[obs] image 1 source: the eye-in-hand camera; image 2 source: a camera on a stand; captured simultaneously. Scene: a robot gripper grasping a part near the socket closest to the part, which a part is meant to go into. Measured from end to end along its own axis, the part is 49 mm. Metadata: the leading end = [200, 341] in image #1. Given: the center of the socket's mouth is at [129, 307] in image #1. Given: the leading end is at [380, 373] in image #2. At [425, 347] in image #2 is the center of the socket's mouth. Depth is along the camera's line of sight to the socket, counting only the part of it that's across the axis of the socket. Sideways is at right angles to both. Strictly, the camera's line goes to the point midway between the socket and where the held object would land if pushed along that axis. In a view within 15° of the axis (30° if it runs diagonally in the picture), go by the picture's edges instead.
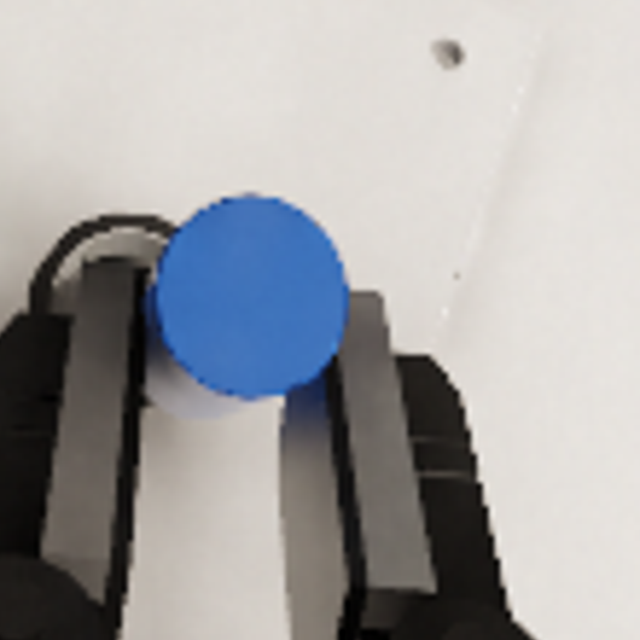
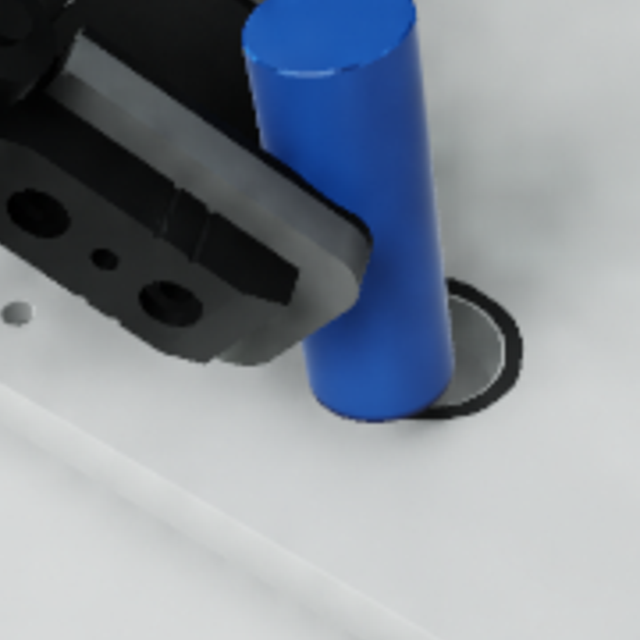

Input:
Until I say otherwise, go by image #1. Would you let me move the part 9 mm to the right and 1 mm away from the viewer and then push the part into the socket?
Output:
Not yet. That move goes the wrong way. Tilt the part's top 10° away from the viewer, pivoting on its leading end. Move the part 9 mm to the left and 1 mm away from the viewer. Then slide it straight in.
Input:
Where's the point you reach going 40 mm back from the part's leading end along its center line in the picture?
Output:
[240, 305]
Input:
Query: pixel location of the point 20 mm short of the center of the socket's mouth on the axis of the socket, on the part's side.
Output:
[151, 252]
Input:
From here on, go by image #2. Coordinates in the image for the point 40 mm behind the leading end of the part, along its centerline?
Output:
[338, 96]
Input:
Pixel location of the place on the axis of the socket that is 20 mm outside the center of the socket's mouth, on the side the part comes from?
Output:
[442, 230]
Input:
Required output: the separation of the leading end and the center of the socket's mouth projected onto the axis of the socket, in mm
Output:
3 mm
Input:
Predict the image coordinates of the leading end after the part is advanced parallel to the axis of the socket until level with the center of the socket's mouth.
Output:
[378, 391]
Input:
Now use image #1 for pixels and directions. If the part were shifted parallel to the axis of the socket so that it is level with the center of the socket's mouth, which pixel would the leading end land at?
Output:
[196, 349]
